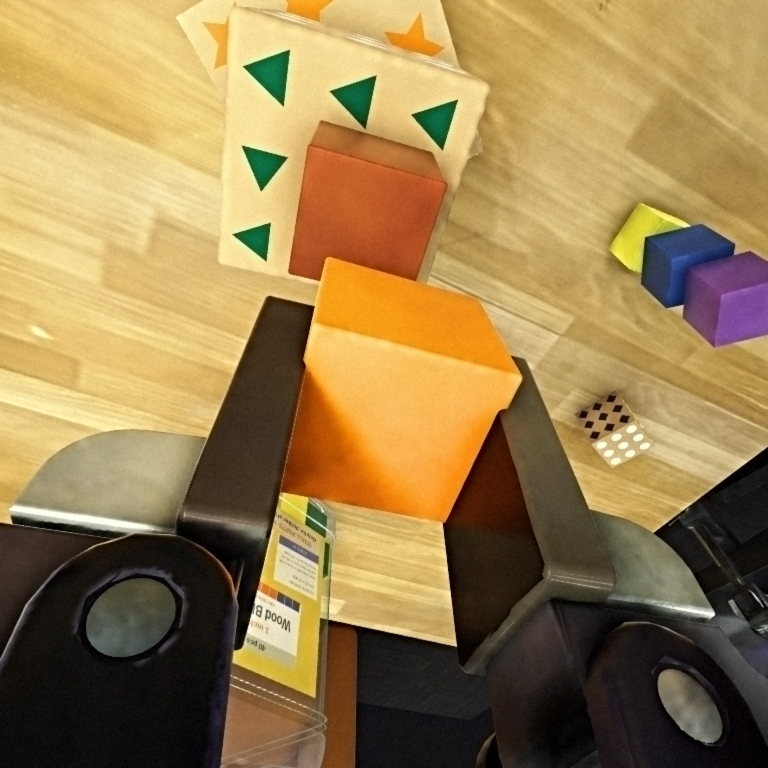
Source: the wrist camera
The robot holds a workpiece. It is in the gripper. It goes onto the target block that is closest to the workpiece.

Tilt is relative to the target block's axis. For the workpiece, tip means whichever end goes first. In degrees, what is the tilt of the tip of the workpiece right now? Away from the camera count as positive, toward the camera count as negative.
+6°

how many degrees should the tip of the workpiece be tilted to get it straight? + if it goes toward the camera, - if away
+6°

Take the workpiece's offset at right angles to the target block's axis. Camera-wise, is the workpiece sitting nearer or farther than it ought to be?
farther

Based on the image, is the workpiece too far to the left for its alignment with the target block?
No

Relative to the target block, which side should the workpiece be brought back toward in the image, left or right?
Left

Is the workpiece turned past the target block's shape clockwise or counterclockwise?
clockwise
